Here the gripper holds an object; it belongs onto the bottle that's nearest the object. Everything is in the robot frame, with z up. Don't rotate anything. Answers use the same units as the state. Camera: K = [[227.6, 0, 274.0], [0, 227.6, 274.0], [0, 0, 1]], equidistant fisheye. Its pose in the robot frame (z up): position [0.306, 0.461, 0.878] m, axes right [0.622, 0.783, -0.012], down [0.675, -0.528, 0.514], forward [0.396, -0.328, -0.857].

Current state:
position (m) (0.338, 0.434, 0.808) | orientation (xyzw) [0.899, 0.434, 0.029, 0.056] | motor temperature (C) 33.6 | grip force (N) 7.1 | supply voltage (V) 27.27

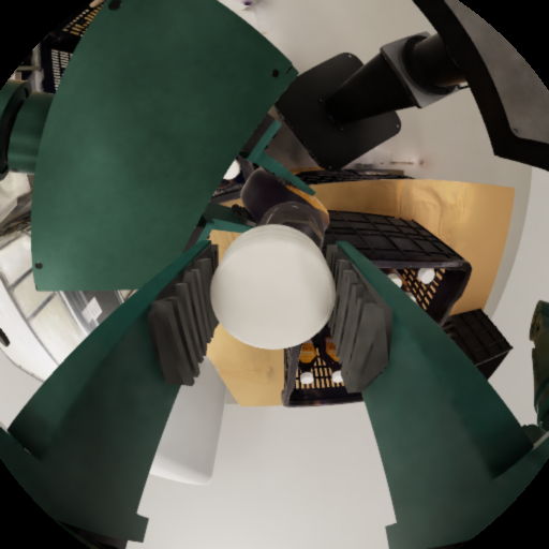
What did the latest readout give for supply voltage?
27.27 V
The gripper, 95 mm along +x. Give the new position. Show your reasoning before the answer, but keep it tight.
Now at (0.338, 0.434, 0.808)
Move by (0.095, 0.000, 0.000)
x: 0.338 + 0.095 = 0.433
y: 0.434 + 0.000 = 0.434
z: 0.808 + 0.000 = 0.808
=> (0.433, 0.434, 0.808)
